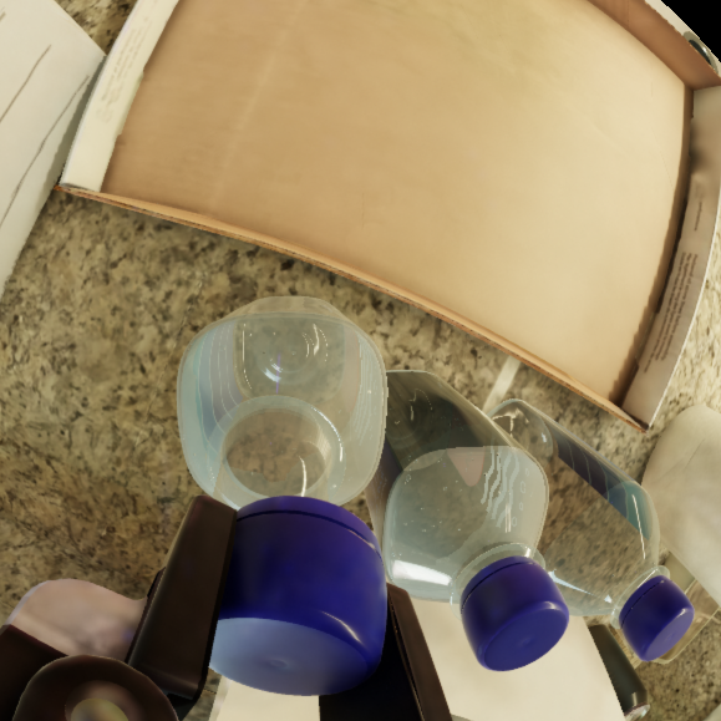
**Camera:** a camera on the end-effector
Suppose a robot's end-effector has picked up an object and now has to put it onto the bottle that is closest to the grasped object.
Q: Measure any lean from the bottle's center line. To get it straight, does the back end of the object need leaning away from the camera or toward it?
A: Toward the camera
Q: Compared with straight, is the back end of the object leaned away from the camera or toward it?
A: Away from the camera
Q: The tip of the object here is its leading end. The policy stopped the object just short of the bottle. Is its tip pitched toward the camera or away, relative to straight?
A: Its tip is pitched toward the camera.
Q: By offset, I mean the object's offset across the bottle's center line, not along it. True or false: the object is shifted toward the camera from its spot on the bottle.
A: False
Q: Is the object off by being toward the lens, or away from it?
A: Away from the lens, 3.0 mm.
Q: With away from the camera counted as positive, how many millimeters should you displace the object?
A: -3.0 mm
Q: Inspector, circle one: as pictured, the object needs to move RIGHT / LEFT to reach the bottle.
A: Left
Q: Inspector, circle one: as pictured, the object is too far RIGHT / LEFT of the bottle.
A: Right
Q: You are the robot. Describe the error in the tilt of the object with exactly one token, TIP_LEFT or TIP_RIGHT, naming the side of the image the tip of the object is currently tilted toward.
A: TIP_RIGHT
